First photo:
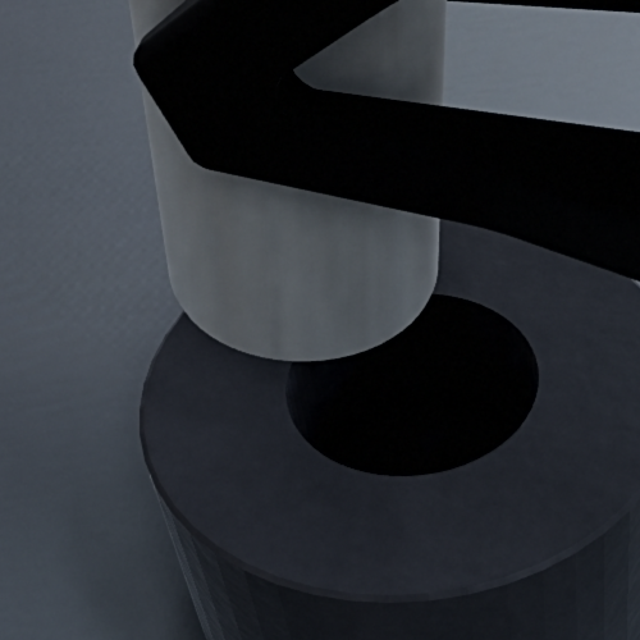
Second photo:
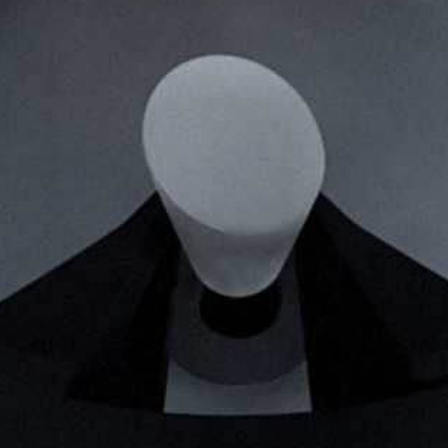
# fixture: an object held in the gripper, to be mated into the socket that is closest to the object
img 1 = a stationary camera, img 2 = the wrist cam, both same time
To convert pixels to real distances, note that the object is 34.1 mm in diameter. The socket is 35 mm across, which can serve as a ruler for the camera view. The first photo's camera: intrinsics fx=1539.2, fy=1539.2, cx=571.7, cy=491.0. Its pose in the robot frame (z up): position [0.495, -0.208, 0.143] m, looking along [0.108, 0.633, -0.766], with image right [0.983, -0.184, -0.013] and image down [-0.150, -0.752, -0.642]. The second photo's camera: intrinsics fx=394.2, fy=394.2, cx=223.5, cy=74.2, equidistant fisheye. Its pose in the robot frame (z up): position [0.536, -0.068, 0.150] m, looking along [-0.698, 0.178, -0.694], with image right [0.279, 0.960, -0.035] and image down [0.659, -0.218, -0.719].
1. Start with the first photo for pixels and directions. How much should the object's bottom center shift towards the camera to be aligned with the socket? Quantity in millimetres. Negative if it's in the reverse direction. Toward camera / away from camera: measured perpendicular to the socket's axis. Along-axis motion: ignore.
3.4
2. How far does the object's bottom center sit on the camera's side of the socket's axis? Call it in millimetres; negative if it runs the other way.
-3.4
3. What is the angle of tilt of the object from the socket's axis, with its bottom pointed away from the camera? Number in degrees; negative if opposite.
1.3
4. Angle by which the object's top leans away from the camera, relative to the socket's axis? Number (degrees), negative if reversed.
-1.3
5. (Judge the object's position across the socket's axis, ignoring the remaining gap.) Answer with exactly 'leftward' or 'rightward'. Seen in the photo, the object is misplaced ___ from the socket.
leftward
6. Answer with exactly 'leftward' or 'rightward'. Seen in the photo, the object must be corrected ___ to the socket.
rightward
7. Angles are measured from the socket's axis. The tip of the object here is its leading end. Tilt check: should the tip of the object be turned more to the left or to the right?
right
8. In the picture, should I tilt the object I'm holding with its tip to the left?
No
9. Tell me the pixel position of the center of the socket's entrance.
x=412, y=380
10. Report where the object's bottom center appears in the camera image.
x=305, y=271
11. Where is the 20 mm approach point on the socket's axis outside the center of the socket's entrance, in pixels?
x=398, y=271
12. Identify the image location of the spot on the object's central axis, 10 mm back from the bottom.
x=302, y=211
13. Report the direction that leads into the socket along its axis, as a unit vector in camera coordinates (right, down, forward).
[0.01, 0.64, 0.77]
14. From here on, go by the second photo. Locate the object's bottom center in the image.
x=237, y=253
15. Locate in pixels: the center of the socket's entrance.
x=238, y=296
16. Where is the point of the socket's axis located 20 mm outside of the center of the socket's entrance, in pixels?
x=238, y=283
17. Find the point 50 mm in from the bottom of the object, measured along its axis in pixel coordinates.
x=238, y=205
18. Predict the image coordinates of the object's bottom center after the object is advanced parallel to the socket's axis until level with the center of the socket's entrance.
x=237, y=268
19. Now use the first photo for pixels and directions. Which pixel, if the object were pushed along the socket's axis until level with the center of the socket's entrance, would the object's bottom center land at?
x=325, y=375
